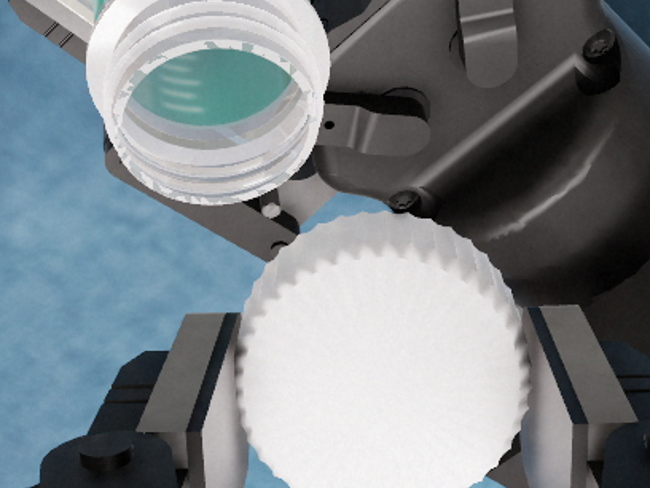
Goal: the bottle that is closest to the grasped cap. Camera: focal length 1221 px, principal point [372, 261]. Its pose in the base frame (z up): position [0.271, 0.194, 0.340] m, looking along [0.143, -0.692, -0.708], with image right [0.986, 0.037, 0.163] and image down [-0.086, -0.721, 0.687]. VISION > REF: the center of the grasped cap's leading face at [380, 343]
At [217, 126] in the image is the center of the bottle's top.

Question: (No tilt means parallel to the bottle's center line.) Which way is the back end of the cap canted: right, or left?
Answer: It's canted left.

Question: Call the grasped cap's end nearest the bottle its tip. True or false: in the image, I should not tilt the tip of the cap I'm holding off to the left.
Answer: False

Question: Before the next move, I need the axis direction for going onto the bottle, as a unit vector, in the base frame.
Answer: [0.00, 0.00, -1.00]

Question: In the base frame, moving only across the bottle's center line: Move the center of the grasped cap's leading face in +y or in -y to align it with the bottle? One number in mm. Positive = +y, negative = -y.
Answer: +8.0

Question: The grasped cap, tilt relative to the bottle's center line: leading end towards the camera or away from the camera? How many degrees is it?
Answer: Away, 26.1°

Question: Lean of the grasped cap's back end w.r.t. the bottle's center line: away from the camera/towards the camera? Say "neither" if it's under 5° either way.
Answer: Towards

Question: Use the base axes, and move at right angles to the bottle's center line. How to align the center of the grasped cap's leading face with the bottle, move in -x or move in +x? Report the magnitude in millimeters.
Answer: -x, 18.1 mm

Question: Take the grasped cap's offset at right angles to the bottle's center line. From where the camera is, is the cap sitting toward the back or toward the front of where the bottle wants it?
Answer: back

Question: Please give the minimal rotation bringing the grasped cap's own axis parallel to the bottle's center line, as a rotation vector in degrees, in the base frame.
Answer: [25, 9, 0]

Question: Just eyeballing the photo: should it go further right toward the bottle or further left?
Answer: It should go further left.

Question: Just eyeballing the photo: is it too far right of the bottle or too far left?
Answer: It's too far right.
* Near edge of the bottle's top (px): [198, 40]
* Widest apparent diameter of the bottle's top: 208 px
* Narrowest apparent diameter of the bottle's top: 164 px
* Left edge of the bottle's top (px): [113, 144]
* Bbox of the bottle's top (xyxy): [112, 39, 319, 205]
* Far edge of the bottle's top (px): [233, 203]
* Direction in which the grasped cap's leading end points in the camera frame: [-0.01, -0.32, 0.95]
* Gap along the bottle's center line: 38.1 mm
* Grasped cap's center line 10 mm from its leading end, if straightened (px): [393, 402]
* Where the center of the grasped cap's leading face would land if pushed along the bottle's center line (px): [338, 160]
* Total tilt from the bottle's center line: 26.7°
